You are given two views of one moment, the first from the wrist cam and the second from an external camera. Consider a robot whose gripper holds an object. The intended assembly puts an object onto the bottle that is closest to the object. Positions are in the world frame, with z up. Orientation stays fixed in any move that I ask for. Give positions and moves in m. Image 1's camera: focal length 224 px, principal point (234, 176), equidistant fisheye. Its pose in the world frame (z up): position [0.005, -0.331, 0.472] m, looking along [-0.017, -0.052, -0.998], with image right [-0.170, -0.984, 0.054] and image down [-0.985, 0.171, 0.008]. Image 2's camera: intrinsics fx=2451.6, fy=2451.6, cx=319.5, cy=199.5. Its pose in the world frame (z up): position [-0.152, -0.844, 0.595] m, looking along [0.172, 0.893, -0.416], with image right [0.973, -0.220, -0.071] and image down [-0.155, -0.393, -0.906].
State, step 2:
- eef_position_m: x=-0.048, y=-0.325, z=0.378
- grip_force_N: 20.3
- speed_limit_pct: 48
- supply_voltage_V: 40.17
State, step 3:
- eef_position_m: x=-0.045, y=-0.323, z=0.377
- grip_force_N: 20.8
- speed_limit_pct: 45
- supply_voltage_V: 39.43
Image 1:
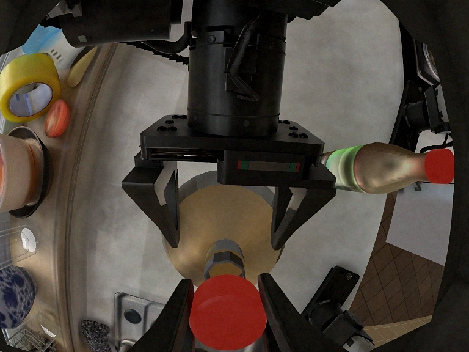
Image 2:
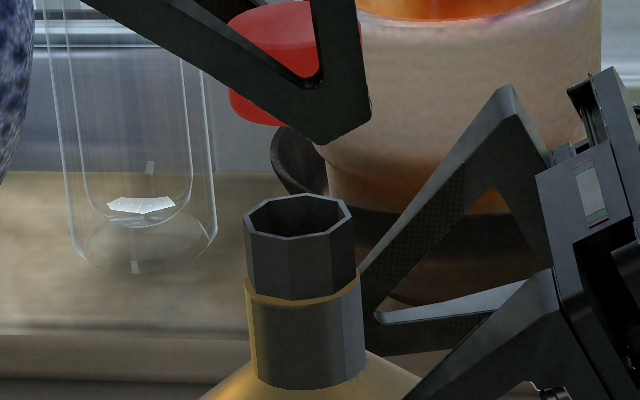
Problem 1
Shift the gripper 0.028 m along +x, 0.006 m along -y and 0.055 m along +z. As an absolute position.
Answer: x=-0.017, y=-0.329, z=0.432

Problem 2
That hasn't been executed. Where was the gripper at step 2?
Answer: x=-0.048, y=-0.325, z=0.378

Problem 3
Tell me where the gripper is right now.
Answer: x=-0.045, y=-0.323, z=0.377
